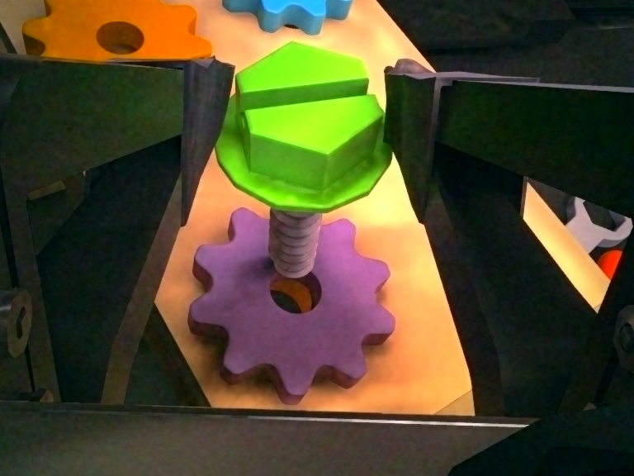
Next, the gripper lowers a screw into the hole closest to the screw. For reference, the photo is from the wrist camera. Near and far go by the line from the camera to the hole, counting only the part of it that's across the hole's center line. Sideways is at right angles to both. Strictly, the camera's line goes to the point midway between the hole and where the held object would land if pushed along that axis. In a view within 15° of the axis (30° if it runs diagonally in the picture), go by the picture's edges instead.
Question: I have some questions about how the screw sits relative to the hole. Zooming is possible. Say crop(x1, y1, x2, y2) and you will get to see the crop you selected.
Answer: crop(210, 160, 420, 370)
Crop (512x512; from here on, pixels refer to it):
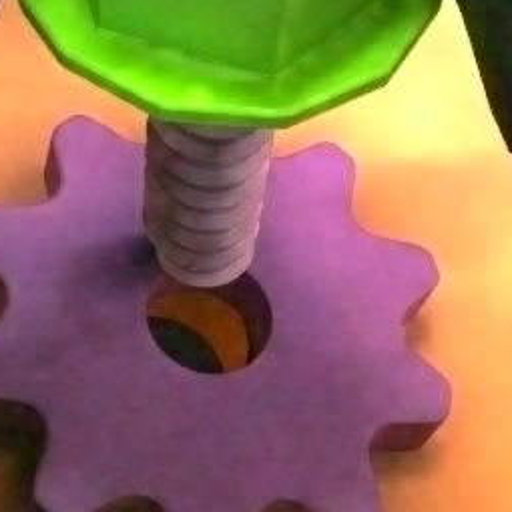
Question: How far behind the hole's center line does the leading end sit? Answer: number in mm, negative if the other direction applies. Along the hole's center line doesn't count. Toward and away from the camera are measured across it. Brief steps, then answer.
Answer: Leading end at [203, 242], hole at [209, 313]
Gap along the axis ≈ 2.2 mm
Pushed straight in, it lands at [199, 252]
Its miss has a component of 52.1 px away from the viewer
Scale that way ≈ 8.37 px/mm
Offset = 52.1 / 8.37 = 6.2 mm
=> +6.2
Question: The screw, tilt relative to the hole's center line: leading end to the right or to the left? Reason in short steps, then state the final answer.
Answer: Leading end at [203, 242]
30 mm back along its center line: [222, 76]
If it were straight, that would be at [269, 84]
The difference has a component of 46.5 px to the left
At about 11.26 px/mm, that's 46.5 / 11.26 = 4.1 mm
Its top leans asin(4.1 / 30) = 8° that way, so its leading end points to the right
=> right
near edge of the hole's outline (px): [186, 367]
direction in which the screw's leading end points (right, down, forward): [-0.09, 0.52, 0.85]
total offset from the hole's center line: 7.2 mm
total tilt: 8°
